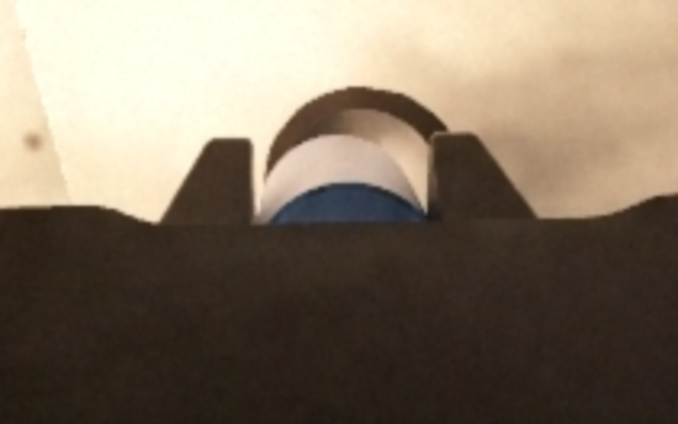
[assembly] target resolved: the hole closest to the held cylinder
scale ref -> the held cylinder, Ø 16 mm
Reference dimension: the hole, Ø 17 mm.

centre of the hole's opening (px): (362, 184)
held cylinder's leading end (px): (337, 212)
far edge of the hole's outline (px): (337, 253)
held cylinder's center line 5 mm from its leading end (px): (338, 217)
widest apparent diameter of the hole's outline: 155 px
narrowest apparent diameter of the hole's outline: 148 px
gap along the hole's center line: 15.8 mm
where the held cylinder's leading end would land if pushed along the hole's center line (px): (352, 171)

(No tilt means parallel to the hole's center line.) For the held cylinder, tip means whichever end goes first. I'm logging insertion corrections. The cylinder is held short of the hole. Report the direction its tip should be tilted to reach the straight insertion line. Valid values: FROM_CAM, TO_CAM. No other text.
TO_CAM

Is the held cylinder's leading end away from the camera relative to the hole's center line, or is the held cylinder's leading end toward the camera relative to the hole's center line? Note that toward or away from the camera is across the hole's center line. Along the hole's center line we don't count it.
toward

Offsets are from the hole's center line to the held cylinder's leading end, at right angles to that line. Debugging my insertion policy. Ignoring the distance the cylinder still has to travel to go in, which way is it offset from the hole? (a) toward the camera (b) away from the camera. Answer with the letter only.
a

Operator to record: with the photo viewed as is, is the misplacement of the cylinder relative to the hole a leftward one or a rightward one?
Leftward

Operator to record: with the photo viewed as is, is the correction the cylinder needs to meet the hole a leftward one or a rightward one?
Rightward
